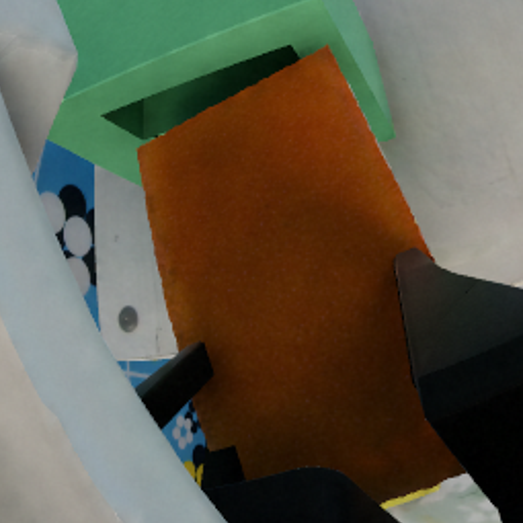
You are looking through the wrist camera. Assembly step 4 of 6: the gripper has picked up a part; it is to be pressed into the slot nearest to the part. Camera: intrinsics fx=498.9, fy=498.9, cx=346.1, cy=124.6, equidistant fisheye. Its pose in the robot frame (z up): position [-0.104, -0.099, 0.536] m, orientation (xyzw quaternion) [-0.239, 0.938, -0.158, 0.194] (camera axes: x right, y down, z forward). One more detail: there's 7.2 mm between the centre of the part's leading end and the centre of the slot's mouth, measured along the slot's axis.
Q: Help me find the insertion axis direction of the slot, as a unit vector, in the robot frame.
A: [0.68, -0.73, 0.00]

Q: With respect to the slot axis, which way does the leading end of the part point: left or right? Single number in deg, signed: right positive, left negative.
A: -10

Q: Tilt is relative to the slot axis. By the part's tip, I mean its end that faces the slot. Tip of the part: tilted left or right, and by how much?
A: Left by 10°

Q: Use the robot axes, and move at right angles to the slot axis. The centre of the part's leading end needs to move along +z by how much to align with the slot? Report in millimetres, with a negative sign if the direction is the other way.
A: 3.8

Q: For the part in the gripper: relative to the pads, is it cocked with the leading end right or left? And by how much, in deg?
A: 0 degrees

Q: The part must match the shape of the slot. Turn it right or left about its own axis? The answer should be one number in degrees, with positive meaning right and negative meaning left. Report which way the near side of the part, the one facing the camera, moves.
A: -1

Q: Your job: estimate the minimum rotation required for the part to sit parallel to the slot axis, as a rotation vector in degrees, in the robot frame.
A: [-1, -1, -12]

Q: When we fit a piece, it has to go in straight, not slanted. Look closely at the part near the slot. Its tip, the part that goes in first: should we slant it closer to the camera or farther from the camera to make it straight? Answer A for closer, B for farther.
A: A

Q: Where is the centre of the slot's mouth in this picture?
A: (204,98)

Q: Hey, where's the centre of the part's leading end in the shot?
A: (241,113)

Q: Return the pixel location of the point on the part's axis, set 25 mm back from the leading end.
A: (264,182)

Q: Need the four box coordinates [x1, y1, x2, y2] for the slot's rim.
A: [100, 43, 317, 141]

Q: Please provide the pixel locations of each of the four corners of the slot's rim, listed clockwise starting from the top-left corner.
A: (100,115), (290,43), (317,81), (141,141)

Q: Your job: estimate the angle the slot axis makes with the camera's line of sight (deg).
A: 58

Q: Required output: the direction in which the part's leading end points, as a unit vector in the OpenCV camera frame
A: [-0.36, -0.80, 0.49]

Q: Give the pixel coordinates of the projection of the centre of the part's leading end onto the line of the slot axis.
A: (205,118)

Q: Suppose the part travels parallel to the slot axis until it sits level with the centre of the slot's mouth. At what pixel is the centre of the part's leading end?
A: (239,93)
